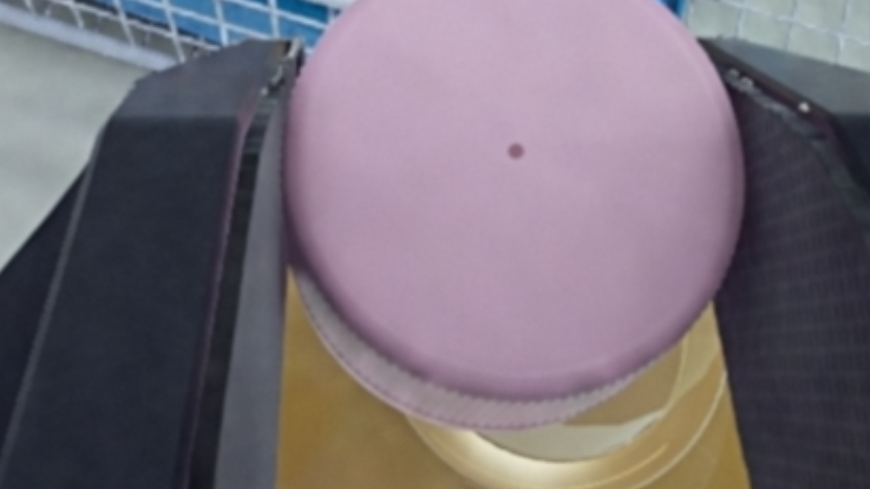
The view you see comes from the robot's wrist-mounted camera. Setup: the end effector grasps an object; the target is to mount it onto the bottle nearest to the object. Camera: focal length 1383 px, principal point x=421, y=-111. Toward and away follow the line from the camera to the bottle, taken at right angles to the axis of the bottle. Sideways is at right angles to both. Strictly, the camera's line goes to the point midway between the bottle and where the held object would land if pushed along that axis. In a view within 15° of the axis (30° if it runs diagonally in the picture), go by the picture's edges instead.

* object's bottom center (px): x=488, y=218
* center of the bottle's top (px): x=581, y=264
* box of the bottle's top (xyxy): [426, 118, 736, 428]
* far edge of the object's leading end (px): x=565, y=46
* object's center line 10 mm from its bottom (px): x=502, y=184
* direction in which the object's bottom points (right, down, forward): [-0.05, 0.44, 0.90]
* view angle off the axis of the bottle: 17.1°
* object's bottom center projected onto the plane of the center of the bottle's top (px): x=478, y=251
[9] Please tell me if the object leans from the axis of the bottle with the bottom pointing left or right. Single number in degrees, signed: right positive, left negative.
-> -1.7
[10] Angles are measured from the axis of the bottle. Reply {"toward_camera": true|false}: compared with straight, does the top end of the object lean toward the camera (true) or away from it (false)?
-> {"toward_camera": true}
